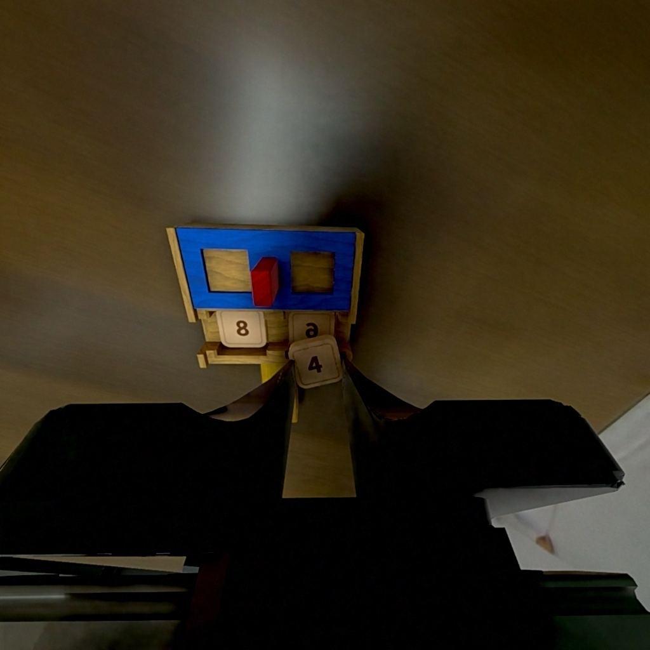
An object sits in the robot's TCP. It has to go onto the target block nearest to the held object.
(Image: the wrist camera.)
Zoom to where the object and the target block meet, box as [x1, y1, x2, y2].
[260, 270, 390, 400]
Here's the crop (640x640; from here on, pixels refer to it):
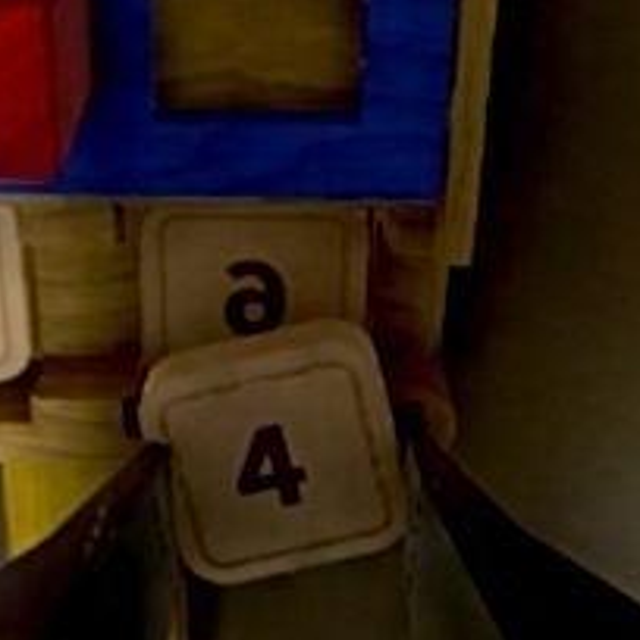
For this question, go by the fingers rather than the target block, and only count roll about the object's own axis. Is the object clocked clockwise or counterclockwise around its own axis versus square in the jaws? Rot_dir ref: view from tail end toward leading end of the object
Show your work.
Across its leading end, its midline runs from [166, 464] to [390, 412]
Square in the fingers, that would run from [162, 440] to [393, 436]
So it's rolled about 13° counterclockwise
=> Counterclockwise
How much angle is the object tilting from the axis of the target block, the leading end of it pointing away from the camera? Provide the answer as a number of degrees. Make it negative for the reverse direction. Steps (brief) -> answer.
Leading end at [278, 438]
10 mm back along its center line: [276, 476]
If it were straight, that would be at [278, 489]
The difference has a component of 11.7 px toward the camera
At about 7.01 px/mm, that's 11.7 / 7.01 = 1.7 mm
Its tail end leans asin(1.7 / 10) = 10° that way, so its leading end points away from the camera
=> 10
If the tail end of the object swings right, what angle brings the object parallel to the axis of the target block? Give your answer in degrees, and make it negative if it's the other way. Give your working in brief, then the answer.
Leading end at [278, 438]
10 mm back along its center line: [276, 476]
If it were straight, that would be at [278, 489]
The difference has a component of 2.0 px left
At about 8.75 px/mm, that's 2.0 / 8.75 = 0.2 mm
Its tail end leans asin(0.2 / 10) = 1° that way, so its leading end points right
=> 1
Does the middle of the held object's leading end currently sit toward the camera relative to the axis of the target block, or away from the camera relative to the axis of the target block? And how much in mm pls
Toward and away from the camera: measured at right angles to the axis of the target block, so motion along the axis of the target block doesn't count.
Away, 14.0 mm
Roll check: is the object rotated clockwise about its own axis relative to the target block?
No
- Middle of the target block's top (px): [253, 298]
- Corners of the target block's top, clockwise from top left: [133, 192], [373, 195], [362, 394], [142, 393]
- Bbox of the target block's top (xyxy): [133, 192, 373, 394]
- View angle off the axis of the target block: 29°
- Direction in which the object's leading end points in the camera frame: [-0.02, -0.31, 0.95]
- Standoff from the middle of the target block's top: 10.1 mm
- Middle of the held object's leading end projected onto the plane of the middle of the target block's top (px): [277, 392]
